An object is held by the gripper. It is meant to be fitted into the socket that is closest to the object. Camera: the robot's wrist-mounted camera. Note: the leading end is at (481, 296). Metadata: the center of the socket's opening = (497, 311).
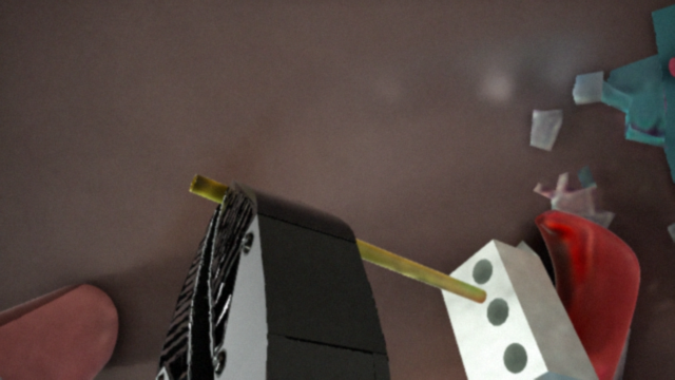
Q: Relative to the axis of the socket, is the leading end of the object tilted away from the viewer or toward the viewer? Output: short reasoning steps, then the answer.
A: If it were straight, the object would be seen about 45° from end-on
It's seen about 47° from end-on
Its tail end leans 47 - 45 = 2° away from the viewer, so its leading end points toward the viewer
Answer: Toward
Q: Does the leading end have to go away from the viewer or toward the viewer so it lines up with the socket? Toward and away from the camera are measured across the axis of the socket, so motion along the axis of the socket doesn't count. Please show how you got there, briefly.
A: Leading end at (481, 296), socket at (497, 311)
Gap along the axis ≈ 8.5 mm
Pushed straight in, it lands at (495, 301)
Its miss has a component of 4.5 px away from the viewer
Scale that way ≈ 1.86 px/mm
Offset = 4.5 / 1.86 = 2.4 mm
Answer: Toward
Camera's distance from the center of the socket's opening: 22.6 cm
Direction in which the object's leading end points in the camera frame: [0.84, 0.37, 0.40]
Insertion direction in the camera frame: [0.84, 0.32, 0.45]
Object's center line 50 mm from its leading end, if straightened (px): (385, 266)
